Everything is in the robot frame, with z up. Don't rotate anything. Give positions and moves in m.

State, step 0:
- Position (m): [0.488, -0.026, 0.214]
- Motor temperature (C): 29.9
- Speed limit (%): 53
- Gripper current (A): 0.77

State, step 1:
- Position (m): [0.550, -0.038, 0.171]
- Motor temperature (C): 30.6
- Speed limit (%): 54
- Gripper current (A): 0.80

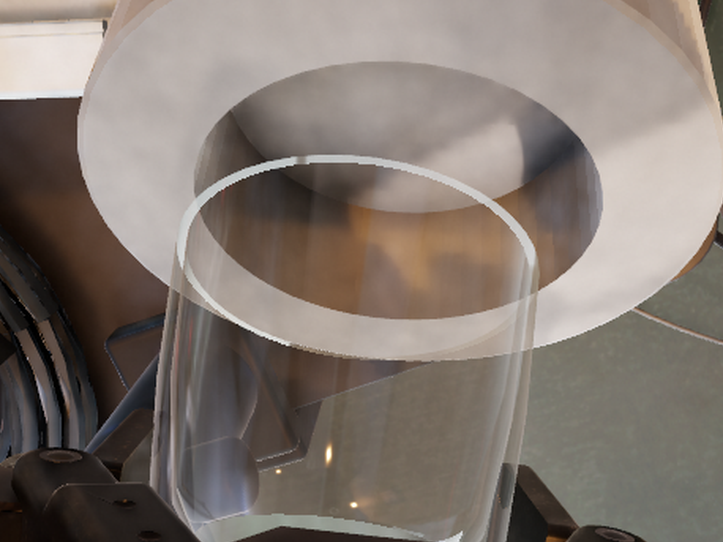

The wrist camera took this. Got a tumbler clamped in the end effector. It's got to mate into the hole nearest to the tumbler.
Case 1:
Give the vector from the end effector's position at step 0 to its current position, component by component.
[0.062, -0.012, -0.043]

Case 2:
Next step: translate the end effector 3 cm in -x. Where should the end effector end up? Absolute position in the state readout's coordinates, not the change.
[0.520, -0.038, 0.171]
